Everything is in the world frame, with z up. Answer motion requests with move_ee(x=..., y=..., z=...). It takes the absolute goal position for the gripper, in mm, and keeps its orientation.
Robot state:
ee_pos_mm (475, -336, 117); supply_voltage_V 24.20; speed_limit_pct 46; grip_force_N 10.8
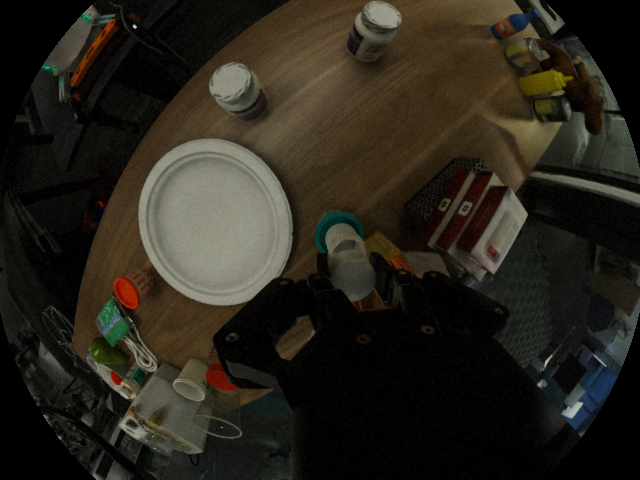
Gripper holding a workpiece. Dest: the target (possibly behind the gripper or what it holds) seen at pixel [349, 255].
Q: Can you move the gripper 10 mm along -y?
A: move_ee(x=475, y=-346, z=117)
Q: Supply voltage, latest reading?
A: 24.20 V
